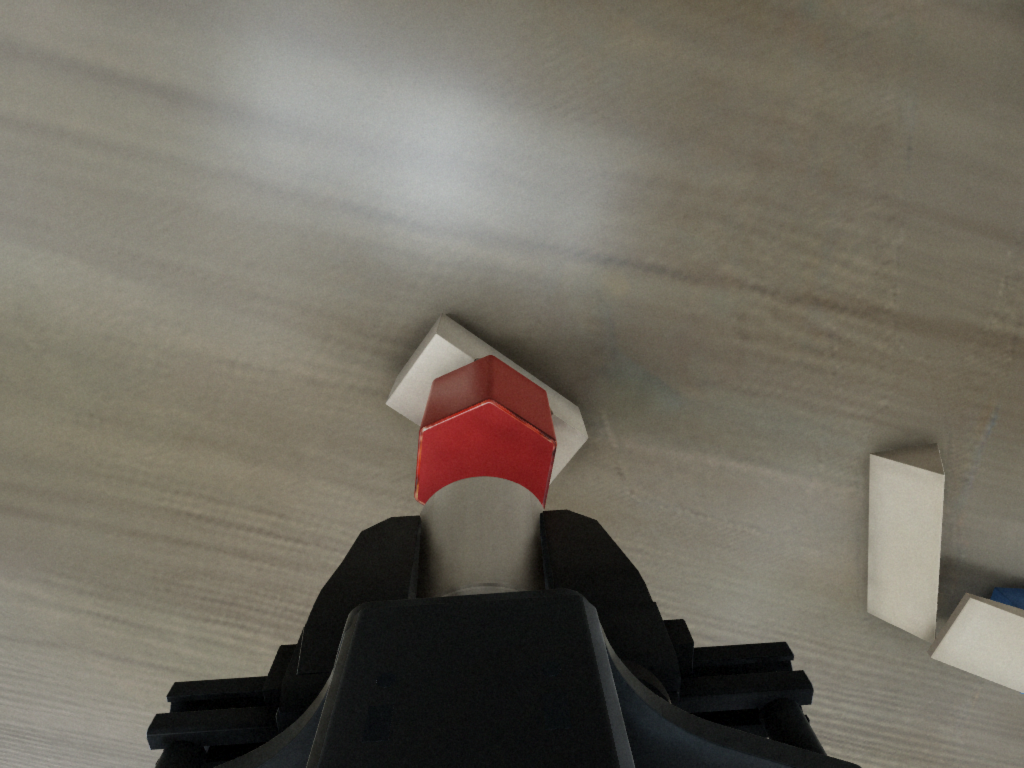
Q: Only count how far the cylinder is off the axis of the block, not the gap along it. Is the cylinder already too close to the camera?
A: Yes
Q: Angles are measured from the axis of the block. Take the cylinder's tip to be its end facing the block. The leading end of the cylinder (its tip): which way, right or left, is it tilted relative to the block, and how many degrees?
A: Left, 2°
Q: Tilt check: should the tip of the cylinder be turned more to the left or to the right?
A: right
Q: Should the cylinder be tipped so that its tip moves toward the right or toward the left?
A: Its tip should move toward the right.
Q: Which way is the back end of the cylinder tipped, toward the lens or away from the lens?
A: Away from the lens
